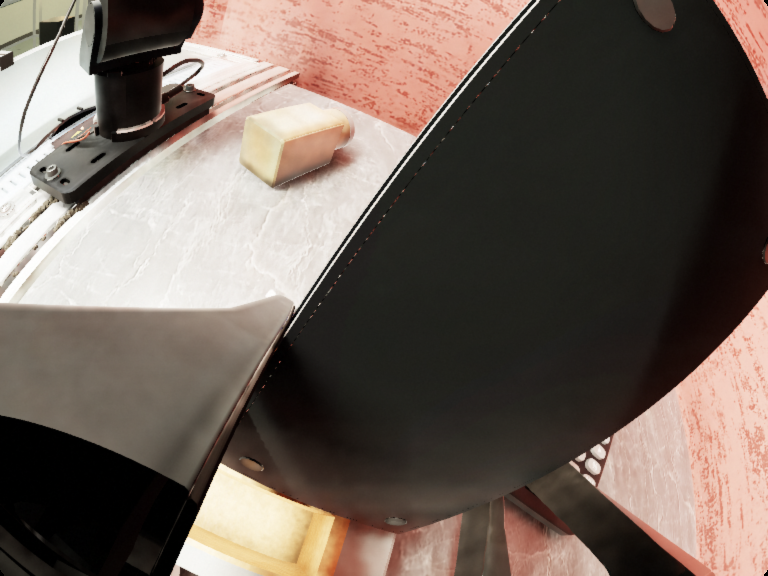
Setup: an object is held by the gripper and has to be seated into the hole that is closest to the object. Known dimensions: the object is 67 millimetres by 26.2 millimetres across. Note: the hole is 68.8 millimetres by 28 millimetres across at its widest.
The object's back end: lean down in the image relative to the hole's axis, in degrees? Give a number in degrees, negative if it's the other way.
-14

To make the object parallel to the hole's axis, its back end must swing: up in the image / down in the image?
down

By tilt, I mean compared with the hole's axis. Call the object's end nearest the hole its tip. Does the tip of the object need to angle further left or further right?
Further right

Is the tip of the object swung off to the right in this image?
No.

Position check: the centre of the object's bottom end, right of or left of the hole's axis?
right

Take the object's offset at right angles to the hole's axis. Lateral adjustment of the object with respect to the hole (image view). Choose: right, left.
Left

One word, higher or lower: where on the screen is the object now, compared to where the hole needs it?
higher

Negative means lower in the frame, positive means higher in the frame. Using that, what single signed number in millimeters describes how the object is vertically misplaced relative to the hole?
+19.5 mm

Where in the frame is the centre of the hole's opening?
(228, 515)

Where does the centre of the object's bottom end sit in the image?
(319, 472)

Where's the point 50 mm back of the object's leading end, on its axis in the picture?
(416, 404)

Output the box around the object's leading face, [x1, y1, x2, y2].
[210, 395, 404, 534]

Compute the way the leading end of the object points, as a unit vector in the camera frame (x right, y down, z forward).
[-0.57, 0.68, 0.47]

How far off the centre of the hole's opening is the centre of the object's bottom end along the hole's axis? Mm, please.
Hard to tell when looking along the axis: roughly 5 to 18 mm. A side view would settle it.

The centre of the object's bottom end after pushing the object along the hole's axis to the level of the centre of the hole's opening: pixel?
(313, 474)

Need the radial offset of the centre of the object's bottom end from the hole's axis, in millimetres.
34.3 mm
